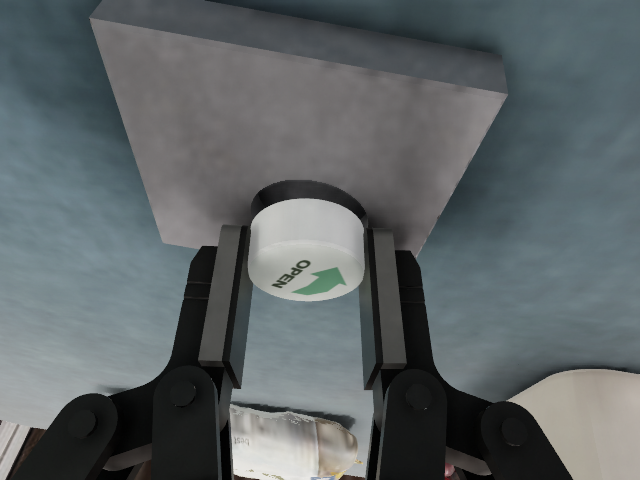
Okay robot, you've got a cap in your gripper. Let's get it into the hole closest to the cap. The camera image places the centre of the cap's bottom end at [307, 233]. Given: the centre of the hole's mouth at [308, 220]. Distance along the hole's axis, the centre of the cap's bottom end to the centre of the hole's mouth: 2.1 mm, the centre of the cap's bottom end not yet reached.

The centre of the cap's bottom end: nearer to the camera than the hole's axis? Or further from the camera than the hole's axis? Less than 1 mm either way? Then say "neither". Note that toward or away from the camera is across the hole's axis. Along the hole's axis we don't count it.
further
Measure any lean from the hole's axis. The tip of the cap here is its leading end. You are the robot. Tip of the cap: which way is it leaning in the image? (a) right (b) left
b
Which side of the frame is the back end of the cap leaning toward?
Right
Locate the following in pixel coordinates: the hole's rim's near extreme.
[316, 181]
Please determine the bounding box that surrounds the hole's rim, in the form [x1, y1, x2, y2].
[250, 179, 368, 252]
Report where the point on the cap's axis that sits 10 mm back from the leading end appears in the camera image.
[306, 264]
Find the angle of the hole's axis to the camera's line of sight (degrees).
54°
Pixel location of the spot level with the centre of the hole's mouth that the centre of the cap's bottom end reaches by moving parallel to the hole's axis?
[308, 227]
